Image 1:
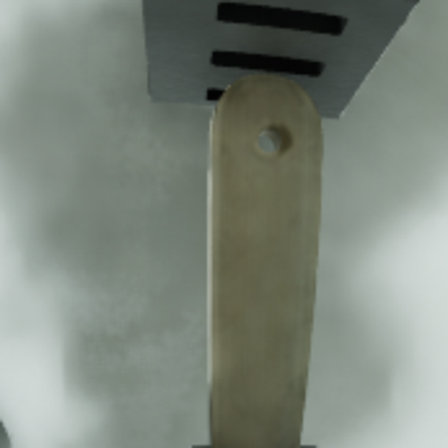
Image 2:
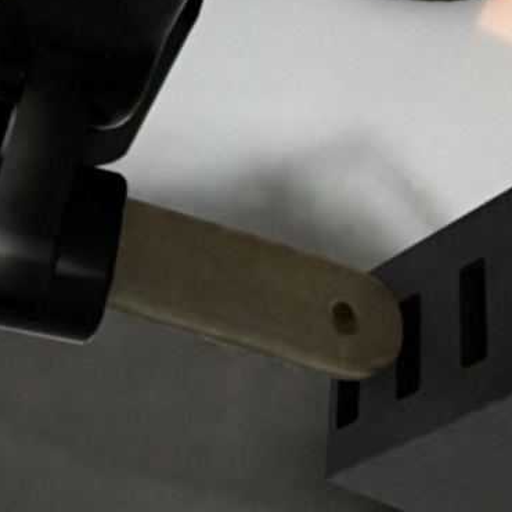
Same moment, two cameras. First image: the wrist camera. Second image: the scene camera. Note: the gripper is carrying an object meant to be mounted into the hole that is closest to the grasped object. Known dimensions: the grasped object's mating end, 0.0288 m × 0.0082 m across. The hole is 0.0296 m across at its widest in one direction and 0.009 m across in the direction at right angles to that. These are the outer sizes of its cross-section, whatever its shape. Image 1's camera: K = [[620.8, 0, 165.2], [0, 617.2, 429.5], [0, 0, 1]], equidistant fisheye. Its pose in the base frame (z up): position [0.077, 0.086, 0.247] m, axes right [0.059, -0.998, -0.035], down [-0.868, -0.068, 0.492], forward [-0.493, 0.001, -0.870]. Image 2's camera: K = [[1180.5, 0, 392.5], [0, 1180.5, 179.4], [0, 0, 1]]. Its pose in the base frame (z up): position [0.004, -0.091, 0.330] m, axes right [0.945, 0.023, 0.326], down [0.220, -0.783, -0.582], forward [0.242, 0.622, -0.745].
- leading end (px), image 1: (266, 77)
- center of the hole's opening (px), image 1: (267, 63)
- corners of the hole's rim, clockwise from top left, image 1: (211, 49), (326, 62), (319, 77), (209, 65)
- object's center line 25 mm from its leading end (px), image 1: (265, 168)
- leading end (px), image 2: (396, 337)
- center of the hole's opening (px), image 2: (408, 345)
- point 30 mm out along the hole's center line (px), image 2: (320, 301)
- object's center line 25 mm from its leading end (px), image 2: (311, 312)
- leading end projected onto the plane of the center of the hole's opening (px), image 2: (409, 344)
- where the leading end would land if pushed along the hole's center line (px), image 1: (267, 62)
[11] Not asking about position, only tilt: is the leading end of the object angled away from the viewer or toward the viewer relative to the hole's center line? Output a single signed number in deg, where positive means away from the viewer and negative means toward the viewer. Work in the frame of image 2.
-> -6.9
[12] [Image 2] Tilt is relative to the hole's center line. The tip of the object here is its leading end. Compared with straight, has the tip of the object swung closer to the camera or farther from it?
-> closer
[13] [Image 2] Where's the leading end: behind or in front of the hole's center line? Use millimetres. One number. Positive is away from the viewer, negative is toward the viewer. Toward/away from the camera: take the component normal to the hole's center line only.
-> -0.2
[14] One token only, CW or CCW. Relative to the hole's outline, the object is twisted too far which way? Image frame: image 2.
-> CW
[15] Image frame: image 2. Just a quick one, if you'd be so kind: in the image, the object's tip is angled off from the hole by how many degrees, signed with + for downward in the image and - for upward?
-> -8.6°
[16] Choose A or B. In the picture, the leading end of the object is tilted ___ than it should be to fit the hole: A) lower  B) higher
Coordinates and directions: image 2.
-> B
